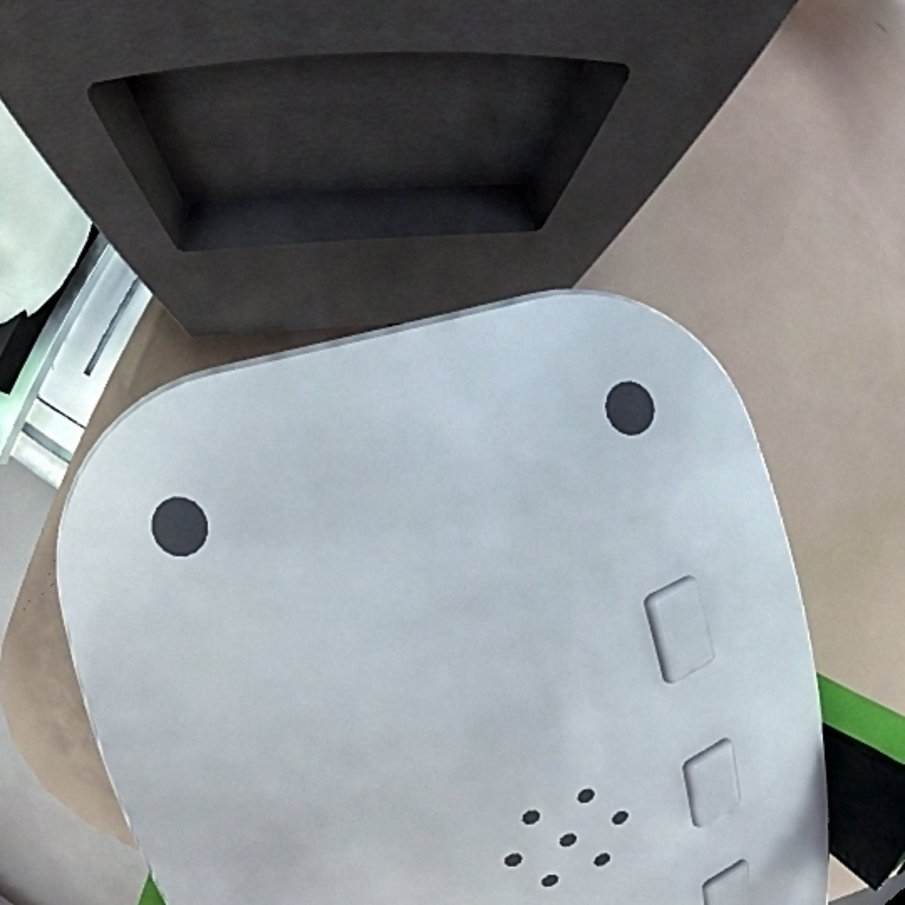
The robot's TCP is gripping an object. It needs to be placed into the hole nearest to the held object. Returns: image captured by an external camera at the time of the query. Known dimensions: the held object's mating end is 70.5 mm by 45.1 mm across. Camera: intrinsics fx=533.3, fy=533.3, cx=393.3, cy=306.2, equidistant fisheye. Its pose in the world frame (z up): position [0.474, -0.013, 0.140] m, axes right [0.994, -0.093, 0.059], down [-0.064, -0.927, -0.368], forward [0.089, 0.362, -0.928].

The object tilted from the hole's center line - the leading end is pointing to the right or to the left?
left

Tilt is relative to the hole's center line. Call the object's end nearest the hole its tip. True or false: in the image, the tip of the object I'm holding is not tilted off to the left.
False

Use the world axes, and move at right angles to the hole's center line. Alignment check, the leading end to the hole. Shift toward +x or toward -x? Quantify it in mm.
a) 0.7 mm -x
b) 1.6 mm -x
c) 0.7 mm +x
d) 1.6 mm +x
c

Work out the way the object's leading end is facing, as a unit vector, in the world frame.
[-0.16, 0.99, -0.04]

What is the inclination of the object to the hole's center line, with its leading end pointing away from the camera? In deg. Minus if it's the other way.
2.1

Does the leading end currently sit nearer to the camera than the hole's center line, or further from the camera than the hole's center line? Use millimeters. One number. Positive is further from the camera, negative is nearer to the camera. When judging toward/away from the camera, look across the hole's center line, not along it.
4.0

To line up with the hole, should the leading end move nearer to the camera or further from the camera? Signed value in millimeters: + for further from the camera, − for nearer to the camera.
-4.0

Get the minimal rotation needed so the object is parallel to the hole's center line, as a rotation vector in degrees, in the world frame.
[3, 0, -9]

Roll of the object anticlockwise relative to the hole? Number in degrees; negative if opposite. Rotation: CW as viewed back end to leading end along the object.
0.9

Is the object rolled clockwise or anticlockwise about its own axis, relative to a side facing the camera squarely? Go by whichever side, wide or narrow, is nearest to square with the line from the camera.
clockwise

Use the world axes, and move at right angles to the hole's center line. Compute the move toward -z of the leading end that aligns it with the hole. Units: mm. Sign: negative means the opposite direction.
-4.1

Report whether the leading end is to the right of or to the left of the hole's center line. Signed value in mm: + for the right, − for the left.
-0.9

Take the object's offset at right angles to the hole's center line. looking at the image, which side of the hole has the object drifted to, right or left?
left
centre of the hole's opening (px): x=362, y=166
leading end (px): x=374, y=385
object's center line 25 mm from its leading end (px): x=423, y=565
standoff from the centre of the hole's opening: 33.0 mm
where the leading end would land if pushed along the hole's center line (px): x=358, y=181
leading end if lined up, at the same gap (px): x=380, y=377
